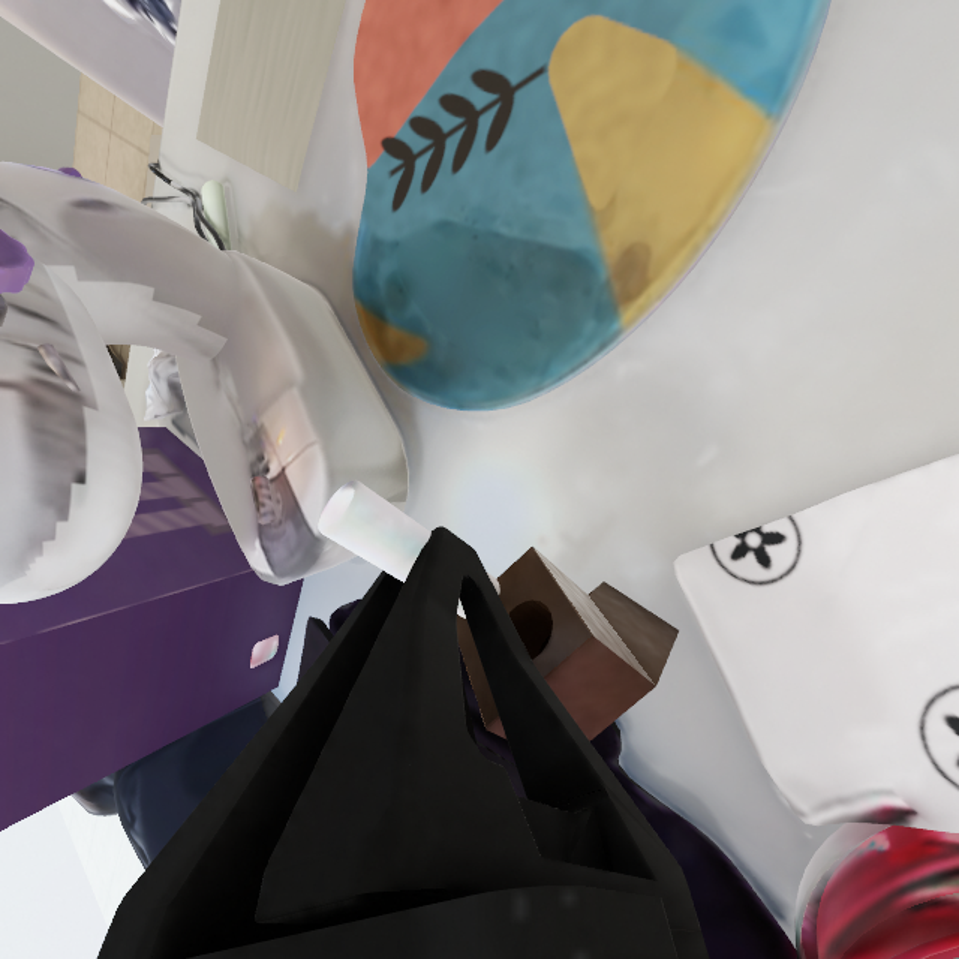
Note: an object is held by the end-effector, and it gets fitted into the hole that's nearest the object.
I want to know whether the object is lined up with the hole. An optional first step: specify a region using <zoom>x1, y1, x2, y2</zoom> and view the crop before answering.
<zoom>390, 460, 640, 710</zoom>
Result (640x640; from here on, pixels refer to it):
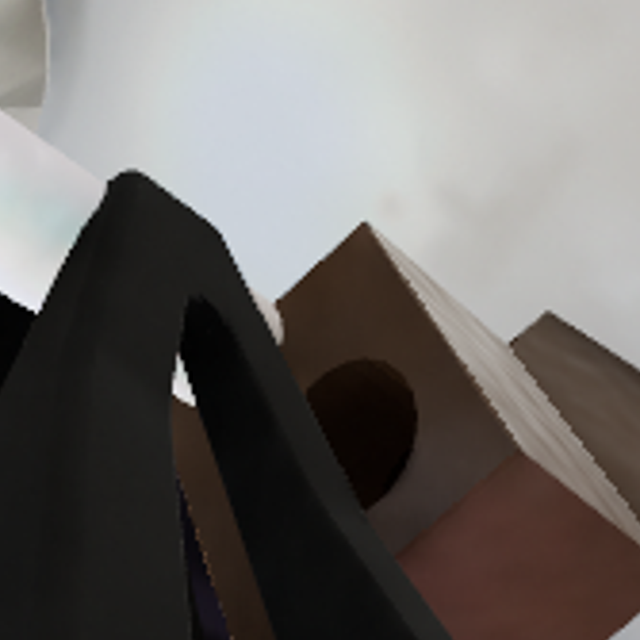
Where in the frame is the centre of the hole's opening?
(346,436)
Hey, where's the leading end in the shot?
(234,353)
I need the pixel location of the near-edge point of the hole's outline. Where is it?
(401,475)
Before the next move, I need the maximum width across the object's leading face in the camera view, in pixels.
129 px
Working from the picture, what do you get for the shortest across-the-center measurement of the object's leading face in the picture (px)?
84 px
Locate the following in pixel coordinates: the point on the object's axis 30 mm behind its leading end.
(36,224)
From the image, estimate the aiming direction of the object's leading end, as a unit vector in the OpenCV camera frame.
[0.64, 0.56, 0.53]
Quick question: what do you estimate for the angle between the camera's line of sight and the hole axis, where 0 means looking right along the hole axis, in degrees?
43°
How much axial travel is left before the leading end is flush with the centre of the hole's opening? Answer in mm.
18.1 mm
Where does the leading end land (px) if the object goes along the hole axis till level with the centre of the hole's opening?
(330,421)
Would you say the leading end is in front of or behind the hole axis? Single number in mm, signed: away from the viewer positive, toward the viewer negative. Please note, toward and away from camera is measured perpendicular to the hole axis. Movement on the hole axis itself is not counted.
+3.4
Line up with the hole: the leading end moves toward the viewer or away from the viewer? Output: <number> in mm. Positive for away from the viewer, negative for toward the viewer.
-3.4
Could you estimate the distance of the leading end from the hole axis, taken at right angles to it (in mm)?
3.4 mm
